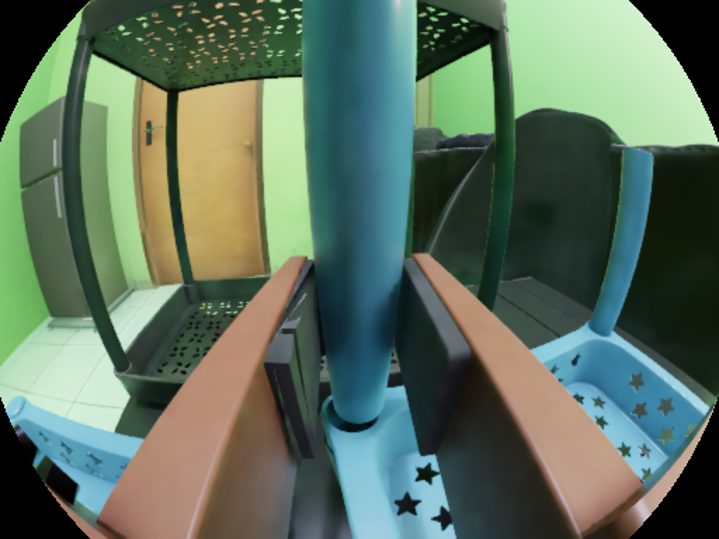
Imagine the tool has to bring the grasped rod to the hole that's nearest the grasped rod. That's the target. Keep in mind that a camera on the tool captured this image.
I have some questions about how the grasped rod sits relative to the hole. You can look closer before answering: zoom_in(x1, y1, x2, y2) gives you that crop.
zoom_in(230, 230, 520, 520)
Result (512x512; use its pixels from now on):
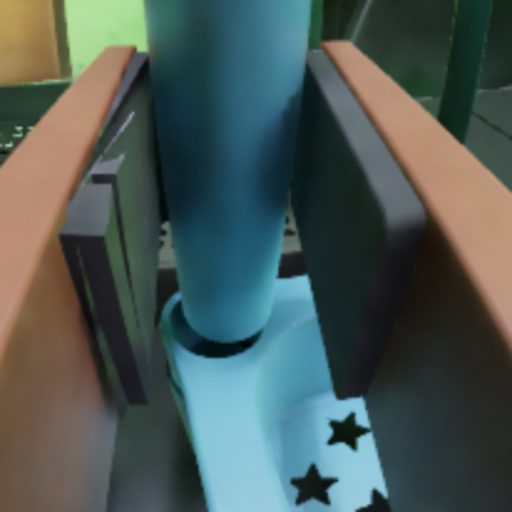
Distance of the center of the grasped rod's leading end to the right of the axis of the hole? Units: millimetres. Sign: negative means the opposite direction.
2
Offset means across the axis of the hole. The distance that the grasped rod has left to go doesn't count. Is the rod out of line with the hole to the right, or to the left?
right
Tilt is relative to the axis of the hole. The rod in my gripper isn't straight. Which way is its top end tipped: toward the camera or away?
Toward the camera.
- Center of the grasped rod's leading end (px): (227, 307)
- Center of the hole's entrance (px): (216, 319)
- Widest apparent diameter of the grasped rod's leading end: 88 px
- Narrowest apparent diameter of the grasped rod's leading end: 71 px
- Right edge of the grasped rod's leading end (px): (271, 306)
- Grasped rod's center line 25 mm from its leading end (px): (227, 227)
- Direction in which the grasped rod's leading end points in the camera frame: [0.00, 0.88, 0.48]
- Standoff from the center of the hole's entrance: 4 mm
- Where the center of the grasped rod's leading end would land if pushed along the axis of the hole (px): (227, 318)
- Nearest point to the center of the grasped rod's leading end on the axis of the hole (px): (216, 308)
